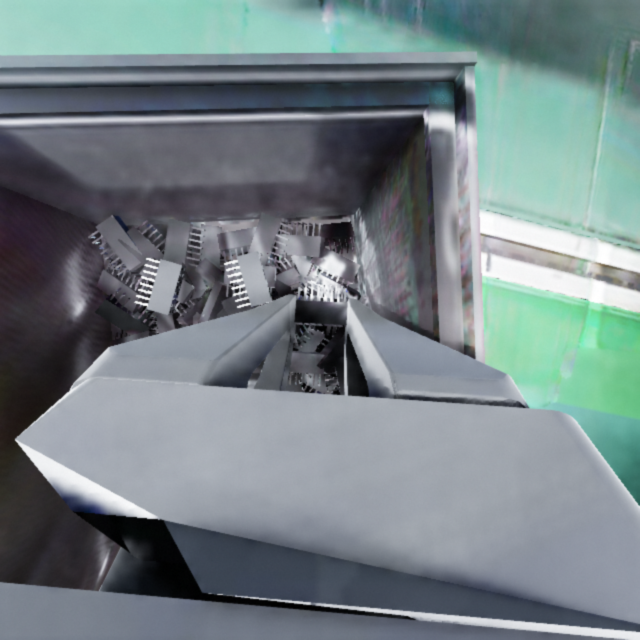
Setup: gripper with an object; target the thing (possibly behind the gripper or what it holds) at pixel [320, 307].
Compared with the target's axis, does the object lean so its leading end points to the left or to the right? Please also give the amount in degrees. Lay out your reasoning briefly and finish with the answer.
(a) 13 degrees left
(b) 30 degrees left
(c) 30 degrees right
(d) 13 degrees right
Leading end at (322, 307)
10 mm back along its center line: (318, 302)
If it were straight, that would be at (324, 308)
The difference has a component of 6.4 px to the left
At about 2.79 px/mm, that's 6.4 / 2.79 = 2.3 mm
Its tail end leans asin(2.3 / 10) = 13° that way, so its leading end points to the right
Answer: d

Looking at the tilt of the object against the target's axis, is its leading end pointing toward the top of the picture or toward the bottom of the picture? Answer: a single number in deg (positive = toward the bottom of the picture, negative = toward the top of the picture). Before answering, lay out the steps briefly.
Leading end at (322, 307)
10 mm back along its center line: (318, 302)
If it were straight, that would be at (324, 308)
The difference has a component of 6.1 px toward the top of the picture
At about 2.8 px/mm, that's 6.1 / 2.8 = 2.2 mm
Its tail end leans asin(2.2 / 10) = 13° that way, so its leading end points toward the bottom of the picture
Answer: 13
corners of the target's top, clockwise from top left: (295, 295), (345, 299), (343, 320), (294, 316)
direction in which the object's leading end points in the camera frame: [0.15, 0.16, 0.98]
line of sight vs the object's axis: 14 degrees
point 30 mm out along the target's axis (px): (327, 309)
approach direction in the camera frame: [-0.08, -0.06, 1.00]

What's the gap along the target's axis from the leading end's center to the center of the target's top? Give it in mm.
Can't tell exactly from nearly end-on: probably 0 to 12 mm. A look from the side would settle it.
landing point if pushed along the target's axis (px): (320, 307)
